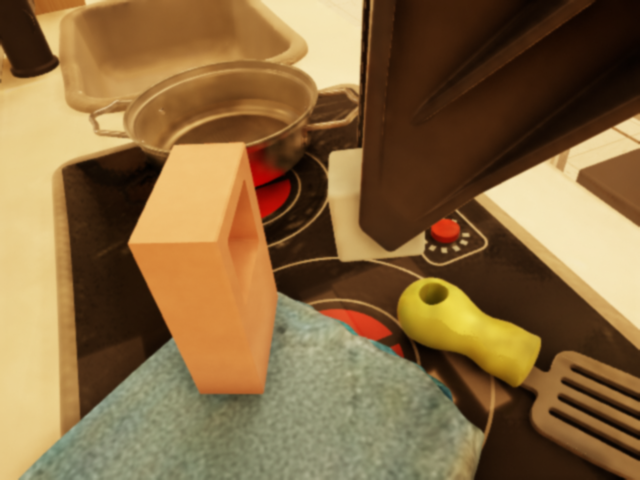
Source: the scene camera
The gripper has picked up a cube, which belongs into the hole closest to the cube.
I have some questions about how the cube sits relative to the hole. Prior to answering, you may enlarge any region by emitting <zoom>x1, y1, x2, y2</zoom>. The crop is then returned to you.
<zoom>210, 50, 520, 360</zoom>
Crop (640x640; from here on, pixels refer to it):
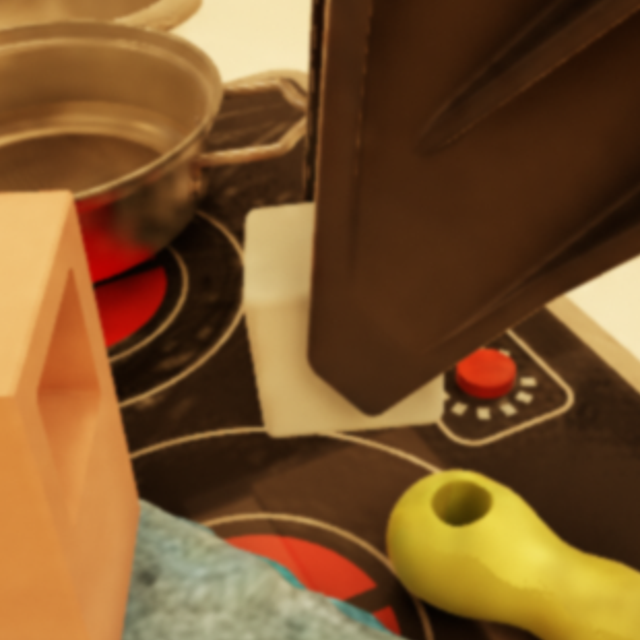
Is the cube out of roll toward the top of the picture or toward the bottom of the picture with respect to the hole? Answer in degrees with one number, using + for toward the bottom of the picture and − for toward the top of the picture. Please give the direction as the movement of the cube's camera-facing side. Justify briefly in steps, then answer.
Across its leading end, its midline runs from (242, 249) to (265, 388)
Matched to the hole, that would run from (242, 254) to (265, 382)
So it's rolled about 6° toward the top of the picture
So: -6
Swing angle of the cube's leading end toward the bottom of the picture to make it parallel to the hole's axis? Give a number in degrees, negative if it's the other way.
-5
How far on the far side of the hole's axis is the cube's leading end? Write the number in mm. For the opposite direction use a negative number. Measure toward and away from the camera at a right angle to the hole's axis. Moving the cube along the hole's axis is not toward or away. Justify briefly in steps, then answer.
Leading end at (254, 322), hole at (72, 396)
Gap along the axis ≈ 24.7 mm
Pushed straight in, it lands at (78, 327)
Its miss has a component of 7.6 px further from the camera
Scale that way ≈ 1.75 px/mm
Offset = 7.6 / 1.75 = 4.3 mm
So: +4.3
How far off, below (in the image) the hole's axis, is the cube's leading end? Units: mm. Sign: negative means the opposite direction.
-9.5
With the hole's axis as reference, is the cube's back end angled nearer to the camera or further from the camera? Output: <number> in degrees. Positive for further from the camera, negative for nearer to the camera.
-1
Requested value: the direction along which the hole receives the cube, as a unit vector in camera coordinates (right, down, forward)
[-1.00, 0.02, 0.10]
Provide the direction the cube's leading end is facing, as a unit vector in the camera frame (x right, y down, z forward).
[-0.99, 0.10, 0.12]
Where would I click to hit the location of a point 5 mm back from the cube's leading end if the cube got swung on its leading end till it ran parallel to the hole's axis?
(291, 321)
